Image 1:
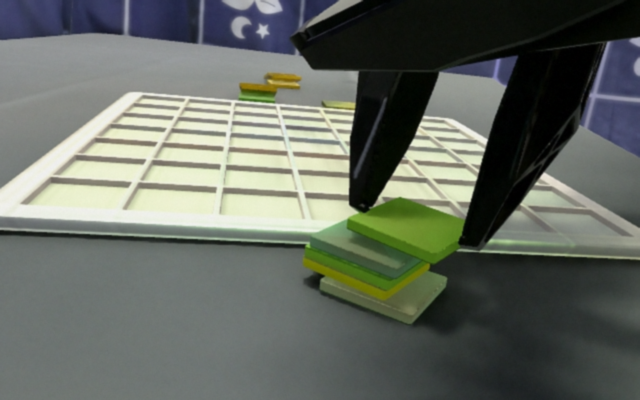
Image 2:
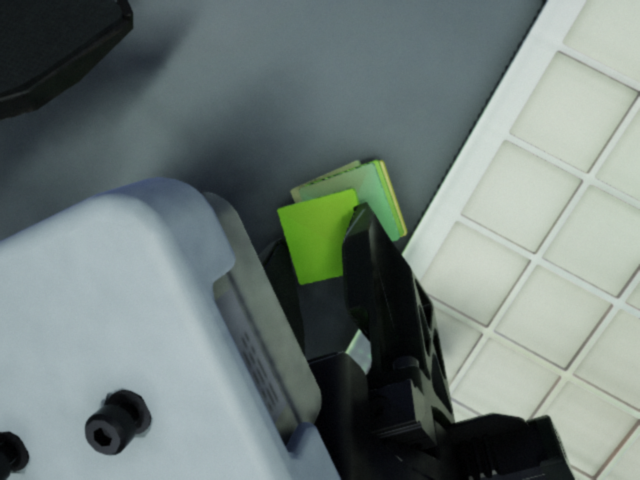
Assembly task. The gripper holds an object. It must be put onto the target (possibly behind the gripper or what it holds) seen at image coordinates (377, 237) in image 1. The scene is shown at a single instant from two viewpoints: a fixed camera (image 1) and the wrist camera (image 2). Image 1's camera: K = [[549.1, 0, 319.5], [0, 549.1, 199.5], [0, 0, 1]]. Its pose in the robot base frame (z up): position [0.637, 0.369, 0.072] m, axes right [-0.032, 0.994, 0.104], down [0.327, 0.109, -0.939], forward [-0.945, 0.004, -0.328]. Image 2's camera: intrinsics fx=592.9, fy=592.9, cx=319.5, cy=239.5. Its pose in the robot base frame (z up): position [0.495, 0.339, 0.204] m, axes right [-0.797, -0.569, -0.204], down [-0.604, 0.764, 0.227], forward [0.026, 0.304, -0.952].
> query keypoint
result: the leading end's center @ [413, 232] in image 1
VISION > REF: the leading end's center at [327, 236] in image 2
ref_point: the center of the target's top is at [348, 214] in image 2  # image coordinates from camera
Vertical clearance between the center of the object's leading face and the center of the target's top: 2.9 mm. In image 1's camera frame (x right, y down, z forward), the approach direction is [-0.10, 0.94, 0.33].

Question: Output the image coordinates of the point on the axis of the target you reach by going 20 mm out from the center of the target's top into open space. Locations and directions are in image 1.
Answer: [387, 167]
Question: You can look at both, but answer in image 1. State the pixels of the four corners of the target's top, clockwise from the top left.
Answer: [308, 235], [360, 212], [442, 239], [397, 269]
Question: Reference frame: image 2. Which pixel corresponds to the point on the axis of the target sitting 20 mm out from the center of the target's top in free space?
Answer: [338, 226]
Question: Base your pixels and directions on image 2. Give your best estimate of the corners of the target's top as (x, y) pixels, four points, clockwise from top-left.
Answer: [297, 189], [373, 162], [400, 239], [325, 263]
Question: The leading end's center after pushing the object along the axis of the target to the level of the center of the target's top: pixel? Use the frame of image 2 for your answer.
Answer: [329, 234]
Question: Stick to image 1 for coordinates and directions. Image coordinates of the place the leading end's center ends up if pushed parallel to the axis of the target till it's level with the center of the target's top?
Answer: [411, 242]
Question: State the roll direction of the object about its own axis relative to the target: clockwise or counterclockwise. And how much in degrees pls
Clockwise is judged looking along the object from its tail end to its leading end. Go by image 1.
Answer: 4° clockwise
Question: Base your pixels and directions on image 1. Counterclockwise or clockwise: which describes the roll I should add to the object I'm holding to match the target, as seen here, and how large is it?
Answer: Counterclockwise, 4°.
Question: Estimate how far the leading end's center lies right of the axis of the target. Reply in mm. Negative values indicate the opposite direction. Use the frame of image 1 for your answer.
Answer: +10
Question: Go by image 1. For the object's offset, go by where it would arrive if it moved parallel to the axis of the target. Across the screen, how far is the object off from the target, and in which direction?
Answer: 10 mm to the right
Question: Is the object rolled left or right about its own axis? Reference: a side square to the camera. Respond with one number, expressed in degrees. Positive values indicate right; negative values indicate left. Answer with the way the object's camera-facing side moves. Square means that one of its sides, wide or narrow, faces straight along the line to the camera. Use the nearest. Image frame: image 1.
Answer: -27
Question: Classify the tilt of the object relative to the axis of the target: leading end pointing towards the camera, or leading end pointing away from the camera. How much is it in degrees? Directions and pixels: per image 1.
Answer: 2° away
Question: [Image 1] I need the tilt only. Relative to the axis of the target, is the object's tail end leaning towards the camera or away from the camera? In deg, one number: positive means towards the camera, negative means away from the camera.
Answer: +2
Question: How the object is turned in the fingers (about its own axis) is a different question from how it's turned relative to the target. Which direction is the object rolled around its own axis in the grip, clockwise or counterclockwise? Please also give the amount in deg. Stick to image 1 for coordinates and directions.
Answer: 6° clockwise
